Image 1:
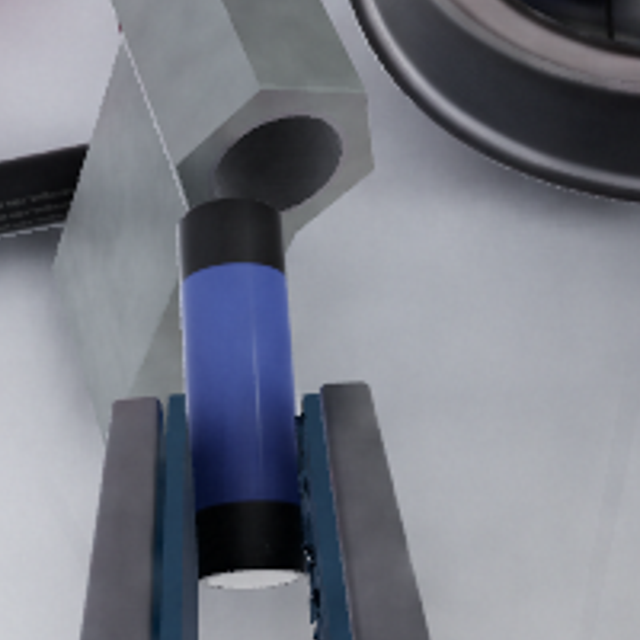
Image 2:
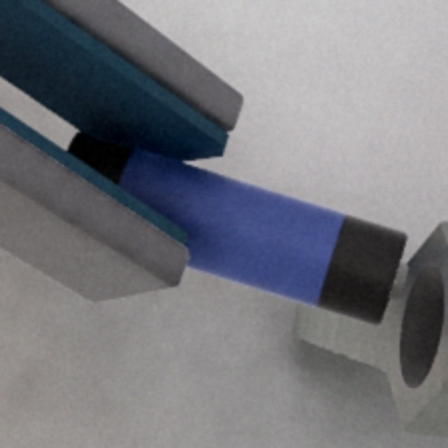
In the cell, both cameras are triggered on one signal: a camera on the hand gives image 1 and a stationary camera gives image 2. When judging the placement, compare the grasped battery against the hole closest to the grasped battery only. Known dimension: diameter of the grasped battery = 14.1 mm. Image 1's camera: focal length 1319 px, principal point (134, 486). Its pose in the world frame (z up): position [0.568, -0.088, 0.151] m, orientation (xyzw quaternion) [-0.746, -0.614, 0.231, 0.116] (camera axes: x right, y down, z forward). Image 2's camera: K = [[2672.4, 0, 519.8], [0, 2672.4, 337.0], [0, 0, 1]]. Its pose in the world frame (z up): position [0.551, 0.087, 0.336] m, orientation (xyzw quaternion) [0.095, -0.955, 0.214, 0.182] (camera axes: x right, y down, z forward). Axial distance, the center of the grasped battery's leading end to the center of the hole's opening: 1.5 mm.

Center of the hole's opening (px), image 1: (278, 167)
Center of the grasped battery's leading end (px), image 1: (228, 211)
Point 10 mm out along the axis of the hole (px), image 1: (302, 222)
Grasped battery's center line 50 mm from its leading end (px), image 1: (251, 577)
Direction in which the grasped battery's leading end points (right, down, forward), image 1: [-0.04, -0.96, 0.26]
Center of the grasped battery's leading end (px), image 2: (404, 283)
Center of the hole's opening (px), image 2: (421, 326)
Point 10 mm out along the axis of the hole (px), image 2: (354, 315)
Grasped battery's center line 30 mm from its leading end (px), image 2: (202, 220)
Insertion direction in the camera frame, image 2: [0.92, 0.15, 0.36]
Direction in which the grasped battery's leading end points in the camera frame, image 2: [0.95, 0.30, 0.04]
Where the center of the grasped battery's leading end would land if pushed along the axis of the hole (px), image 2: (413, 284)
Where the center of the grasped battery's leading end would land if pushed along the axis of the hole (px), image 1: (225, 203)
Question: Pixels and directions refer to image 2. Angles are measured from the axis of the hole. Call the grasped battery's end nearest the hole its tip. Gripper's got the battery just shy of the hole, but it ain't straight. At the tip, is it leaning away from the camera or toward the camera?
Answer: Toward
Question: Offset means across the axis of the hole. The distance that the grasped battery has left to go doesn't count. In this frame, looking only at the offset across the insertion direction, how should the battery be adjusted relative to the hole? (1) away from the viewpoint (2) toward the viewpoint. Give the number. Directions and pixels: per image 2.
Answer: 2
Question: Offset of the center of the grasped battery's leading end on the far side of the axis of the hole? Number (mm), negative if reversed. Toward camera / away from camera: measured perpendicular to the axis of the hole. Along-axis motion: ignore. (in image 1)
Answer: +2.3
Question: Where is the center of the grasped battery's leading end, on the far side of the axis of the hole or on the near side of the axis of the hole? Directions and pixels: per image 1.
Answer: Far side
